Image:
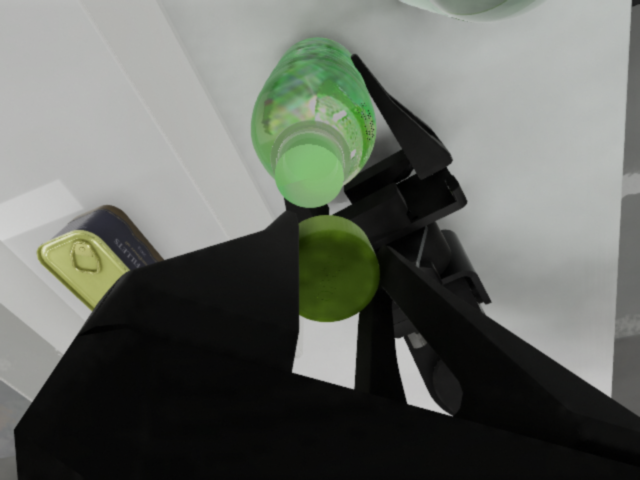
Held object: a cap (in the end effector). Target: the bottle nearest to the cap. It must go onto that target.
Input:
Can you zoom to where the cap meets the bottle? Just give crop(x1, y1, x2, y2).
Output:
crop(200, 120, 450, 370)
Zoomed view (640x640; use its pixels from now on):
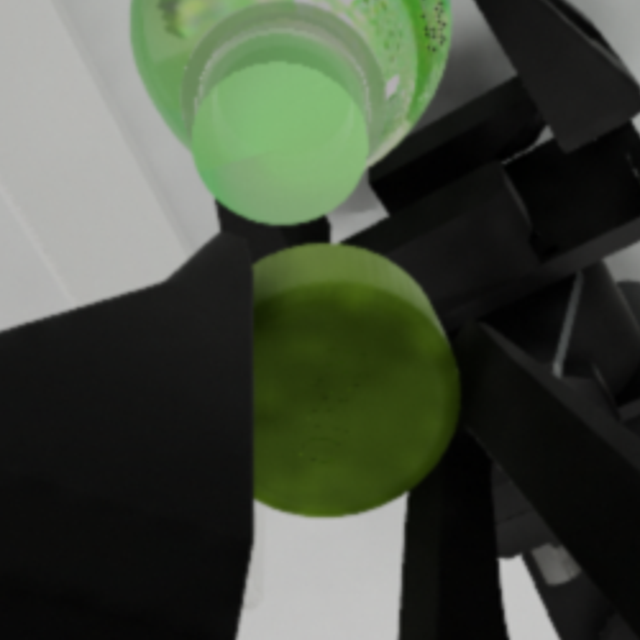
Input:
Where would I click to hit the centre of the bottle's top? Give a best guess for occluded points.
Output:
[279, 148]
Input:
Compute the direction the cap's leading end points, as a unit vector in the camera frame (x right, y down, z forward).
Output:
[-0.07, -0.38, 0.92]
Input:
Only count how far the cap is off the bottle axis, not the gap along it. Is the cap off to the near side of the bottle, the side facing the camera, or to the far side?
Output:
far
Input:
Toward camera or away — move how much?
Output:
12.6 mm toward the camera.
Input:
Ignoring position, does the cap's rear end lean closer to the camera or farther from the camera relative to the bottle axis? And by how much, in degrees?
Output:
Closer, 13.0 degrees
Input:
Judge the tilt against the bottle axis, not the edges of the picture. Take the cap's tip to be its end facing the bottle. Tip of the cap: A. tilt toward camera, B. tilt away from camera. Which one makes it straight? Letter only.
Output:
A
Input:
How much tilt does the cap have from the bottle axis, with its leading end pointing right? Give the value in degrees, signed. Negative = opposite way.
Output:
-4.8
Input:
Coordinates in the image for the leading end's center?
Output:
[321, 359]
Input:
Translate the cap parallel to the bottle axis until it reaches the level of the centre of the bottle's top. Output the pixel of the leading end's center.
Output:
[324, 226]
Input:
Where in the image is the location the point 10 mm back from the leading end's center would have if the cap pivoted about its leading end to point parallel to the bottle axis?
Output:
[320, 412]
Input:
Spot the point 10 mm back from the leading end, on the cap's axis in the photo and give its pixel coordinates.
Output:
[329, 396]
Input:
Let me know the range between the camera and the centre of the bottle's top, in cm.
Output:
14.0 cm
